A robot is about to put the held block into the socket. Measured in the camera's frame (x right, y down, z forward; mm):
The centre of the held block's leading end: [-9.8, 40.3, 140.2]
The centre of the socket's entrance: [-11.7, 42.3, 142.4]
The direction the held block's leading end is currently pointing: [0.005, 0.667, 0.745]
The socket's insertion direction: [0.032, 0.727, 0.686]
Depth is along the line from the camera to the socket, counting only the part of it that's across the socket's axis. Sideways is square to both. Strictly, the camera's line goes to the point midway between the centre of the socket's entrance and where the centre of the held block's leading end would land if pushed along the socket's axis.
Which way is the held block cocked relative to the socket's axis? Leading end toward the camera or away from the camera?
away
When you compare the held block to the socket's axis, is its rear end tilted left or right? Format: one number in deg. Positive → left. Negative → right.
-1
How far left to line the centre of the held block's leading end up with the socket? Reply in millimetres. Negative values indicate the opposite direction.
2.0
